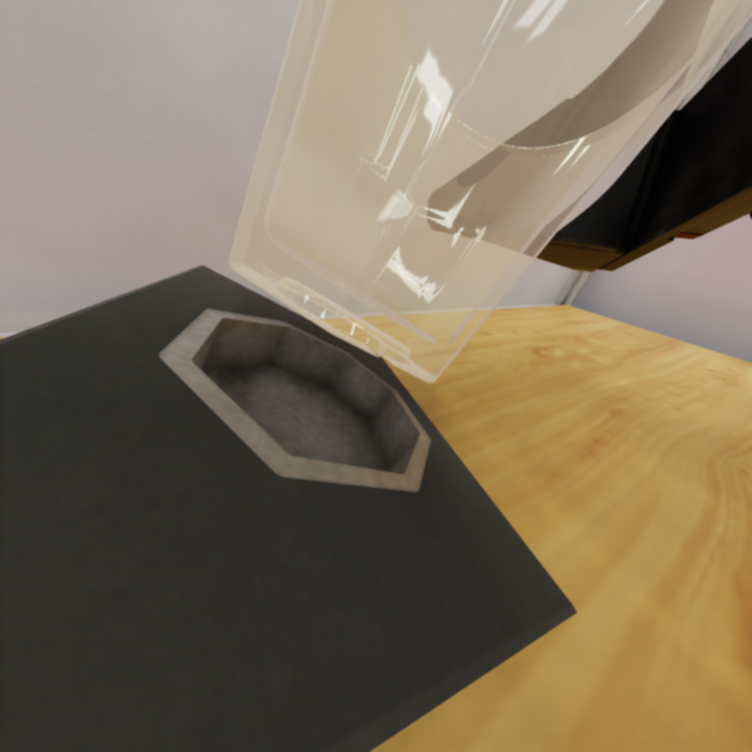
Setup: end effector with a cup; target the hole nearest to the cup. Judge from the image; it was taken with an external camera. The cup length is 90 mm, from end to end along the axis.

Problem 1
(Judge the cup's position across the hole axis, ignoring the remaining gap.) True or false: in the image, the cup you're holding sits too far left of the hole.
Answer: True
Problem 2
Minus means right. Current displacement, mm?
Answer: 4.5 mm
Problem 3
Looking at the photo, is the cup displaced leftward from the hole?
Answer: Yes
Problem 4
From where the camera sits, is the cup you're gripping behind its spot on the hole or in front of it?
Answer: Behind
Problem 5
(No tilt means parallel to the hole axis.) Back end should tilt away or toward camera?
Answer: toward
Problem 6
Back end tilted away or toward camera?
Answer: away
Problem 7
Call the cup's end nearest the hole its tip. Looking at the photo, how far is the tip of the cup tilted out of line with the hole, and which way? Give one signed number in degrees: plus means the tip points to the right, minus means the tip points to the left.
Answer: 2°
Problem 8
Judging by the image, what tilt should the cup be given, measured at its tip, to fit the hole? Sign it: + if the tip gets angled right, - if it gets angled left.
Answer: -2°
